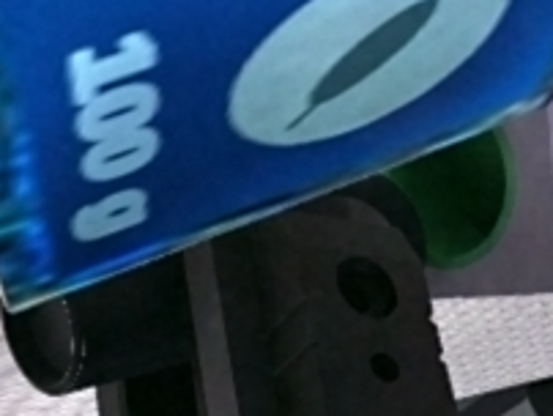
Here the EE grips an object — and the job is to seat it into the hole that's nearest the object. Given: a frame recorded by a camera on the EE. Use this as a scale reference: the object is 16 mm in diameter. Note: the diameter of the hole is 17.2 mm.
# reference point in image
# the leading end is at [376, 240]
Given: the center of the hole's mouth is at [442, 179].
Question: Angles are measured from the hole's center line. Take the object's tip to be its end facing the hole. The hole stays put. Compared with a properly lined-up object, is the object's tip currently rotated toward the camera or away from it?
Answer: The tip is rotated 5° toward the camera.

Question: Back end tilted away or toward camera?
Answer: away

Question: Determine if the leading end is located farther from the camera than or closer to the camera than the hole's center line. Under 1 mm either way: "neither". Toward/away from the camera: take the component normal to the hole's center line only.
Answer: Farther

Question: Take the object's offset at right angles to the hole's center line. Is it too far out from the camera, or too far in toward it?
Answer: Too far out from the camera, 7.2 mm.

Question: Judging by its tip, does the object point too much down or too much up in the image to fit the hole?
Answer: up

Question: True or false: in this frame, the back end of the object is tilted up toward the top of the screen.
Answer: False

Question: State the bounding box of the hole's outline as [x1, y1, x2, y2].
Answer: [382, 100, 506, 258]

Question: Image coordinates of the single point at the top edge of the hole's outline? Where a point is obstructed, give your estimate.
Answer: [433, 100]

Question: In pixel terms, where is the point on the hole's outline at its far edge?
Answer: [383, 187]

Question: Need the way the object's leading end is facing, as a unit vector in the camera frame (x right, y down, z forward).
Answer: [0.75, -0.20, 0.63]

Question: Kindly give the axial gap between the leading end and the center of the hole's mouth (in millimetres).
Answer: 3.7 mm

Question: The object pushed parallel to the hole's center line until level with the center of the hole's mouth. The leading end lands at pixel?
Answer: [397, 238]

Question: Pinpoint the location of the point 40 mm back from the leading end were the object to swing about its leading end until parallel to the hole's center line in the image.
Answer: [88, 278]
